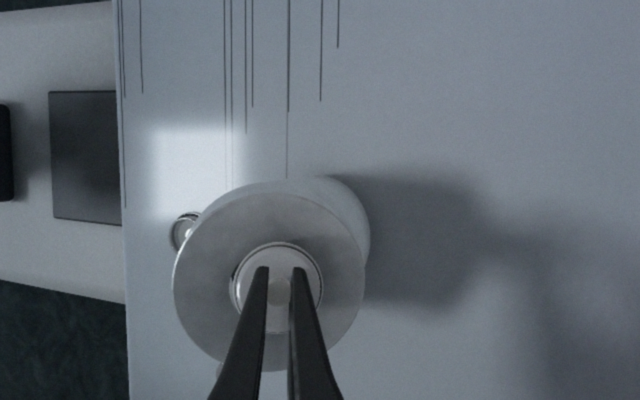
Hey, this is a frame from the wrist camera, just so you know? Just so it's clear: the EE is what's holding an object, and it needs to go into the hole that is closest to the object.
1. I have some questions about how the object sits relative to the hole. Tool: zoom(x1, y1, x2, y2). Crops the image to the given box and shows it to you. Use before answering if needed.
zoom(220, 200, 390, 370)
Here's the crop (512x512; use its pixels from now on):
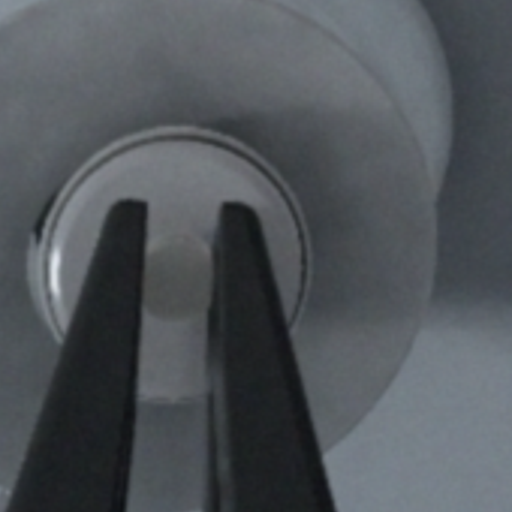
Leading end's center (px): [175, 258]
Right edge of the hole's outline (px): [281, 244]

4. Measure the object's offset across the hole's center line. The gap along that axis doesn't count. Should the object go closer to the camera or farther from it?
Farther

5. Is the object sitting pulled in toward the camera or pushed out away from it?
Pulled in toward the camera, 3.7 mm.
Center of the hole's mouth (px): [157, 263]

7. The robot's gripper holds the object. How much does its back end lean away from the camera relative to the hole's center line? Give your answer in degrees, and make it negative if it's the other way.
-16.4

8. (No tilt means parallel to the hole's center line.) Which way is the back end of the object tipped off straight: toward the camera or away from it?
The back end is tipped toward the camera.
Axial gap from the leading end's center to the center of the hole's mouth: 7.7 mm
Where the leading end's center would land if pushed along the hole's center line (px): [171, 231]
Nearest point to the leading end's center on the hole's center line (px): [160, 292]
